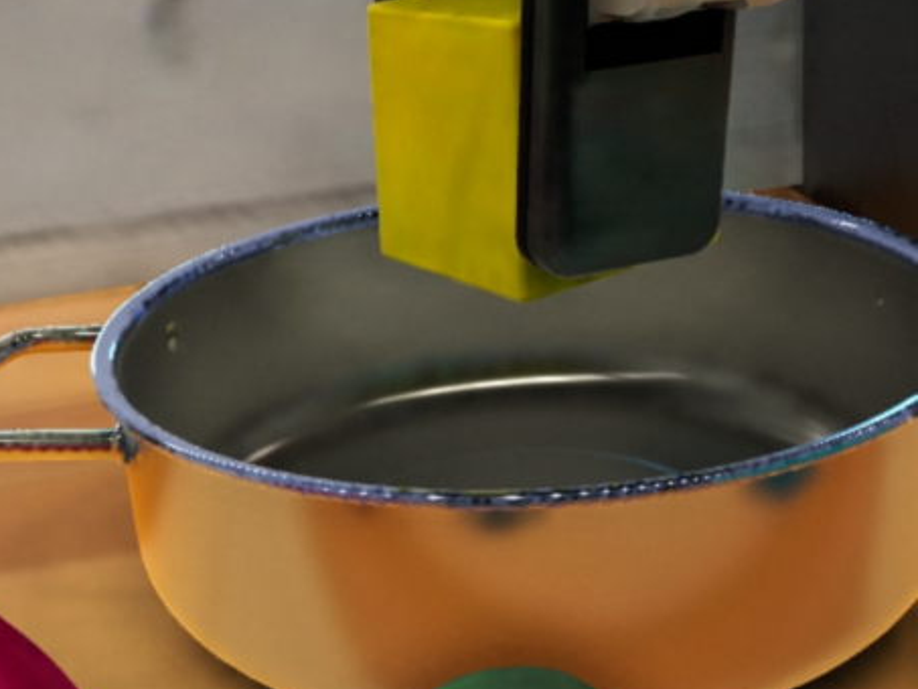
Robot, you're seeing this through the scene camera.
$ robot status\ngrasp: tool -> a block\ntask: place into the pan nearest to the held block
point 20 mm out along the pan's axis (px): x=509, y=132
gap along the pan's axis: 4.0 mm
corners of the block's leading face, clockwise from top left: x=379, y=257, x=567, y=202, x=721, y=244, x=517, y=308
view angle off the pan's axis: 70 degrees

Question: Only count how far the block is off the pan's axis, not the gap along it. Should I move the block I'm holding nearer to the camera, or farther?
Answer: I should move it nearer.
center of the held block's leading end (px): x=545, y=250

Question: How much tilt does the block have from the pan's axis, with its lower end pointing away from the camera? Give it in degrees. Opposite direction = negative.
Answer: 0
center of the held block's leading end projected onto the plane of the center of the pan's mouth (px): x=546, y=282
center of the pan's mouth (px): x=517, y=303
